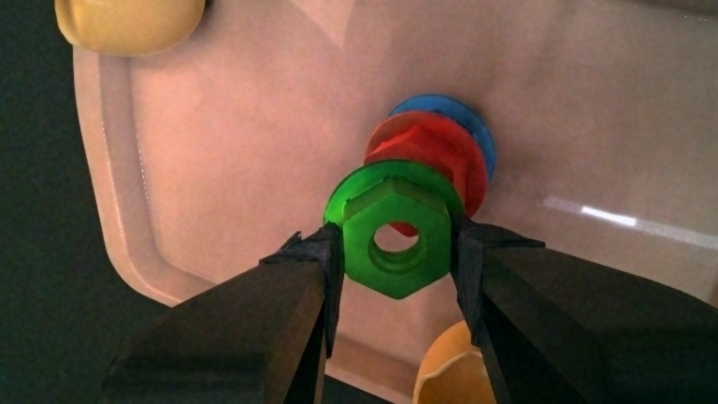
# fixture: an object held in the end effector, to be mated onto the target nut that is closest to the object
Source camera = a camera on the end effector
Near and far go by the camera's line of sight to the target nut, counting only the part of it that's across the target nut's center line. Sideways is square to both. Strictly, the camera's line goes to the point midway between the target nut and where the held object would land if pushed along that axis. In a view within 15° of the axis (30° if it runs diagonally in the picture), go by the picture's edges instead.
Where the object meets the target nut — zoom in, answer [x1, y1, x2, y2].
[260, 120, 490, 350]
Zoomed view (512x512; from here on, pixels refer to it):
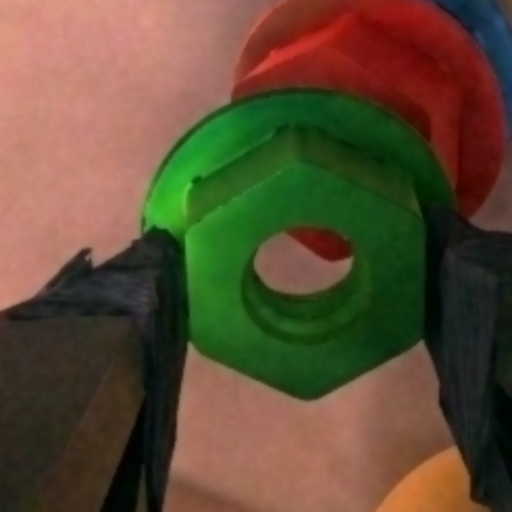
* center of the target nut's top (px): (326, 159)
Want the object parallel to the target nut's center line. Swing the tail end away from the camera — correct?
yes
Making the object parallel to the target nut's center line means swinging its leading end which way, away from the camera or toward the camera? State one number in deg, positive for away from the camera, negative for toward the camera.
-20
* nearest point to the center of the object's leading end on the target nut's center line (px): (297, 189)
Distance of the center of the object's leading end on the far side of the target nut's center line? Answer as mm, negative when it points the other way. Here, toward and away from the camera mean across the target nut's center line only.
4.1
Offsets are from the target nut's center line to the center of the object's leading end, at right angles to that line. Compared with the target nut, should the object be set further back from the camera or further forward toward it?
Further forward
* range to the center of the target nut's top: 15.7 cm
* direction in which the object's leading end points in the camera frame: [-0.01, -0.37, 0.93]
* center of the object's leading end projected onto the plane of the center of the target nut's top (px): (327, 202)
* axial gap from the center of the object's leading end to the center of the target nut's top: 8.4 mm
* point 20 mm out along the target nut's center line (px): (252, 235)
